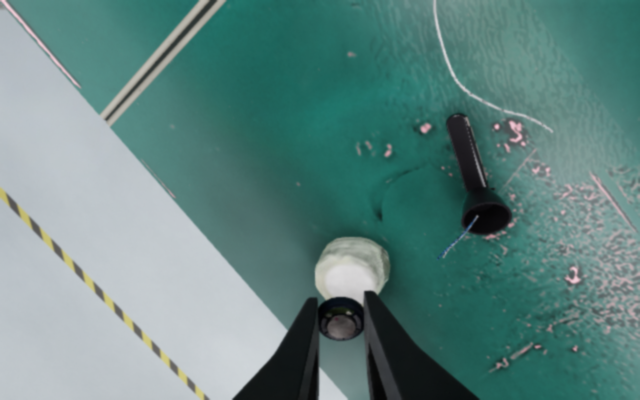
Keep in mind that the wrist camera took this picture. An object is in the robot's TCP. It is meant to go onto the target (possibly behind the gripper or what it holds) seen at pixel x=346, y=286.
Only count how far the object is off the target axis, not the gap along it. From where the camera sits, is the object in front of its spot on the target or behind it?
behind
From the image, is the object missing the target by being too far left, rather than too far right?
No
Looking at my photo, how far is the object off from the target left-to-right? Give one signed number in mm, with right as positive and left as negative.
+0.8 mm
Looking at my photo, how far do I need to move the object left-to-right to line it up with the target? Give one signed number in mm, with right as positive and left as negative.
-0.8 mm
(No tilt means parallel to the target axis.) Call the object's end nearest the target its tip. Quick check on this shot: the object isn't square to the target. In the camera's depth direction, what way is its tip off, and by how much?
Away from the camera, 3.1°
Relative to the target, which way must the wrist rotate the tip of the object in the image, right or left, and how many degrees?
Right, 13.2 degrees
